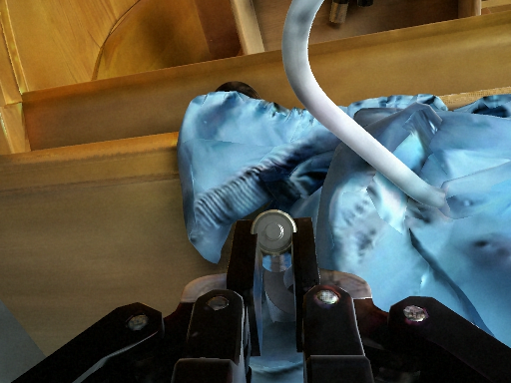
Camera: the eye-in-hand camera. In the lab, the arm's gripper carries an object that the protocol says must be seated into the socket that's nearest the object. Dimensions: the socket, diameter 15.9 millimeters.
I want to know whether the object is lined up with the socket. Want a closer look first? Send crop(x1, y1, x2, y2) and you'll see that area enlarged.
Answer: crop(180, 150, 370, 340)
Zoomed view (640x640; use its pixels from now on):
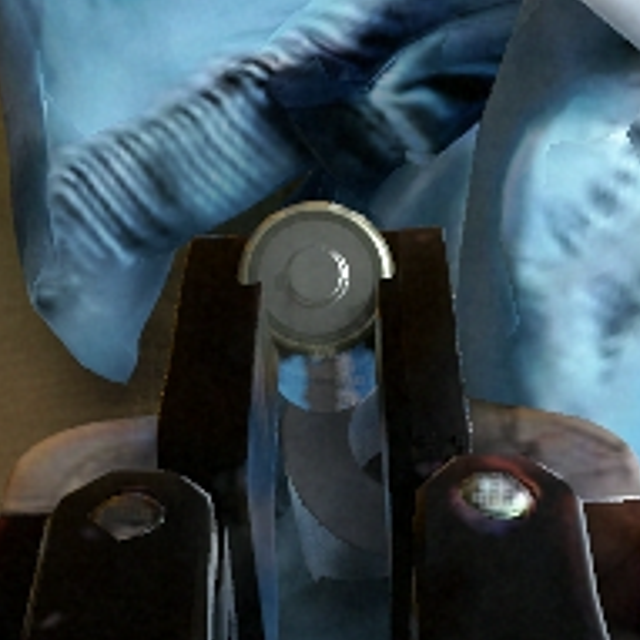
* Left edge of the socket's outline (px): (349, 434)
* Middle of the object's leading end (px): (324, 352)
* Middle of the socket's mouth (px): (408, 433)
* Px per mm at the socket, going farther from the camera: 7.2
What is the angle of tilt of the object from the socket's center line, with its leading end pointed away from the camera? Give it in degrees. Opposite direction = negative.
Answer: 13.5
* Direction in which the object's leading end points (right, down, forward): [0.06, 0.26, 0.96]
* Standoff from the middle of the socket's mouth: 0.0330 m
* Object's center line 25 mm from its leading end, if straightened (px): (315, 263)
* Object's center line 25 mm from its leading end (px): (320, 319)
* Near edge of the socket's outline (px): (412, 491)
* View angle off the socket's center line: 18.6 deg
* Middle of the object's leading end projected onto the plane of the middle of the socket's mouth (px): (334, 443)
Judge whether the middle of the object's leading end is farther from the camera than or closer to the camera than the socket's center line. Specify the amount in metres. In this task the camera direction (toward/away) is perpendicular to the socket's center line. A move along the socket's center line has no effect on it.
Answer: 0.0011 m closer
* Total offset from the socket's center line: 0.0101 m
